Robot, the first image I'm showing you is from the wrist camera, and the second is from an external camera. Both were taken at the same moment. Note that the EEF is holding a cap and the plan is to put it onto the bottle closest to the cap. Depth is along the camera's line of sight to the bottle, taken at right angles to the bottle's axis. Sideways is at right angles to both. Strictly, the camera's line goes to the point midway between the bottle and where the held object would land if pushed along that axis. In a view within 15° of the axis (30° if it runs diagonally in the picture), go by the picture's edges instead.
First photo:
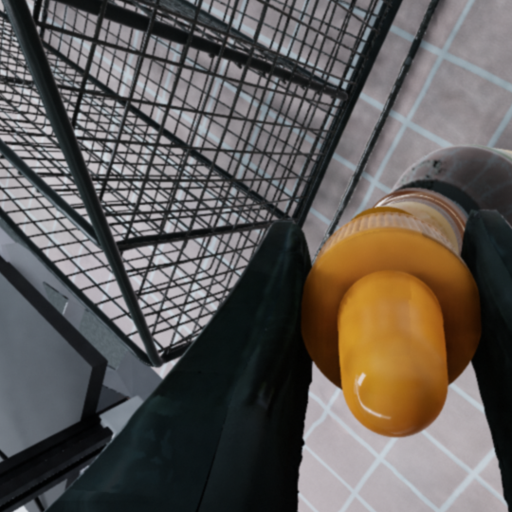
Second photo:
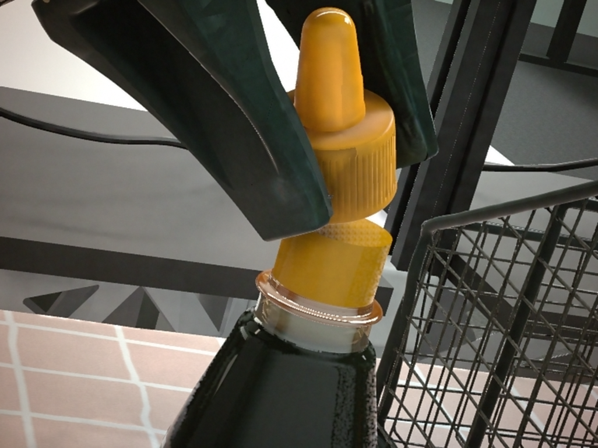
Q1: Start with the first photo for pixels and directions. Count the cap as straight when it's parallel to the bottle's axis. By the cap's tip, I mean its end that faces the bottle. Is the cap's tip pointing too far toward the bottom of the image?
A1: No

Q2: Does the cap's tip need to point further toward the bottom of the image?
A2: Yes

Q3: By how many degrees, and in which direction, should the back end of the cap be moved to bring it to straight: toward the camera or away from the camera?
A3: 21°, away from the camera

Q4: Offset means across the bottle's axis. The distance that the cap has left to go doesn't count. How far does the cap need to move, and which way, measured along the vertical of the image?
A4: 5.1 mm toward the top

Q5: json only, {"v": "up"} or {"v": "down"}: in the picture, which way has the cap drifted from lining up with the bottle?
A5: {"v": "down"}

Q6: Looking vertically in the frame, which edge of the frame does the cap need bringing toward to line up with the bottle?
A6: The top edge

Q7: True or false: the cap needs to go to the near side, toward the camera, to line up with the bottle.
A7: False

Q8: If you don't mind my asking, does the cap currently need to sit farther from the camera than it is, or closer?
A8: farther

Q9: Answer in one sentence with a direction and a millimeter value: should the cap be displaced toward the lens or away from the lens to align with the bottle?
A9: It should be displaced 1.6 mm away from the lens.
